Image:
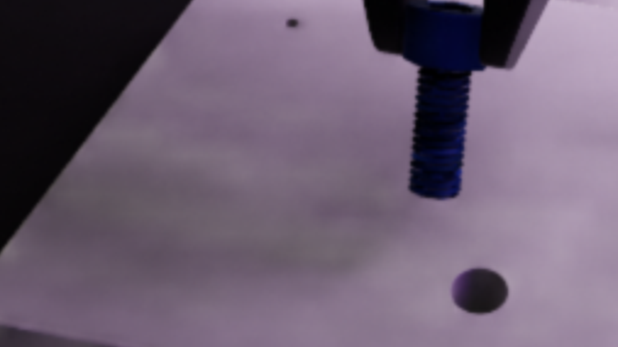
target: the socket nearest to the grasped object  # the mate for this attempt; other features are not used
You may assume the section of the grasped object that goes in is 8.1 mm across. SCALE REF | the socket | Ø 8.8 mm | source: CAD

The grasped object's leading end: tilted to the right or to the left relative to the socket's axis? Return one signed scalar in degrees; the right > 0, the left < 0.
-5
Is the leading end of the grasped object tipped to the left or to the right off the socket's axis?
left
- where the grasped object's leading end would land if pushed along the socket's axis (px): (435, 242)
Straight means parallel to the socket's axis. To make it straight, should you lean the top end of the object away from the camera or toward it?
toward
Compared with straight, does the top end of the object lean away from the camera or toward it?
away
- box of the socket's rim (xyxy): [451, 268, 507, 313]
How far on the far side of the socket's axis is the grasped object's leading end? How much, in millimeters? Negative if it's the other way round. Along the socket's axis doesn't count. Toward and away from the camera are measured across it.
10.0
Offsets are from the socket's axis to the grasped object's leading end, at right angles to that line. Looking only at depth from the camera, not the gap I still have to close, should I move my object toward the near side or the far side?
Toward the near side.
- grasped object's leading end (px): (434, 191)
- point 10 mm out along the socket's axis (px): (480, 249)
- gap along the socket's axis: 12.3 mm
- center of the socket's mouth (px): (479, 290)
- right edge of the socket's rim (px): (507, 290)
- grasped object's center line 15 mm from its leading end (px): (442, 97)
